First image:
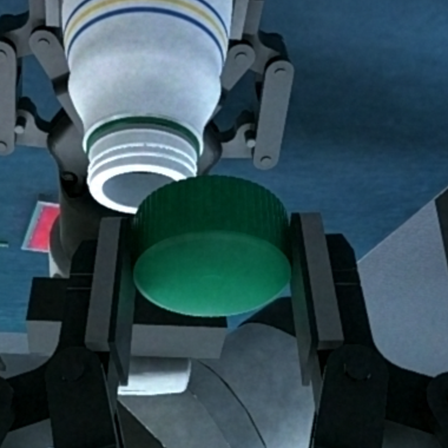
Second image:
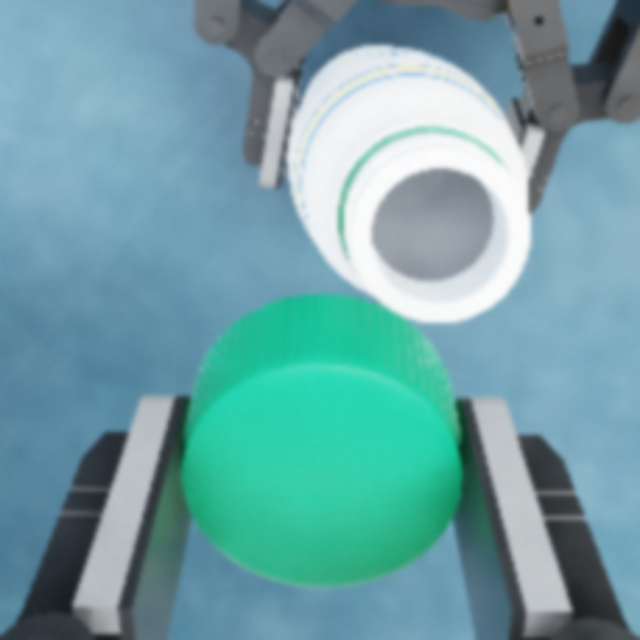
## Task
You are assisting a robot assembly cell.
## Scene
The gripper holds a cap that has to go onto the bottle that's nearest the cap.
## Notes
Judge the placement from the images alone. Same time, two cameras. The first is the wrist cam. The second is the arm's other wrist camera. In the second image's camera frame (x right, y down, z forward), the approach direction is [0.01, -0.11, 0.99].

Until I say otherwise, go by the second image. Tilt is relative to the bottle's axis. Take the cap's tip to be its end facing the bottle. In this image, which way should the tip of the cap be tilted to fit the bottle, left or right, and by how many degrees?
Left, 3.1 degrees
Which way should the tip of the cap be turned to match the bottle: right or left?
Left
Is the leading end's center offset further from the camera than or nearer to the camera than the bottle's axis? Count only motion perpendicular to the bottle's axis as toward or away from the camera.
Further
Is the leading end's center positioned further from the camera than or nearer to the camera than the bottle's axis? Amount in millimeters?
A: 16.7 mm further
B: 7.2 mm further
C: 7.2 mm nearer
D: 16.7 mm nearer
A
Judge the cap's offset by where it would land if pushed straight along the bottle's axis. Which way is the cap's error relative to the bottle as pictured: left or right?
Left
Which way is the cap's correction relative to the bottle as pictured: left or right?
Right
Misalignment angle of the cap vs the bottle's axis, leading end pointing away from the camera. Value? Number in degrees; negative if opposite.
-12.6
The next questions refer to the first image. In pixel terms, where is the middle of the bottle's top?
(141, 191)
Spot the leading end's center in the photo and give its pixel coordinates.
(210, 226)
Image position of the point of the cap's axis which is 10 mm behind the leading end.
(210, 256)
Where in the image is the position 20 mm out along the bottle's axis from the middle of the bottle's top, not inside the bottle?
(140, 248)
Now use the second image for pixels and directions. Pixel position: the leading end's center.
(322, 405)
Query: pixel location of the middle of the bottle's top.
(439, 236)
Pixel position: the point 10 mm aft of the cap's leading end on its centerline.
(322, 450)
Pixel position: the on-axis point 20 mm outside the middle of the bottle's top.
(457, 268)
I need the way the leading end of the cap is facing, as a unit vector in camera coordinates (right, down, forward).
[0.02, -0.33, 0.94]
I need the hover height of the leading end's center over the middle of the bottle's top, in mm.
23.3 mm
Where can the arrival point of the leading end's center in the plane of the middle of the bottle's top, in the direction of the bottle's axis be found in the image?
(323, 348)
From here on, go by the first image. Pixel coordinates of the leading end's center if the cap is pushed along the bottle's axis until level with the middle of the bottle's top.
(208, 152)
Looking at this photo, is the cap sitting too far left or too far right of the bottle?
It's sitting too far right.
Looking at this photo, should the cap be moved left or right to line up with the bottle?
It should be moved left.
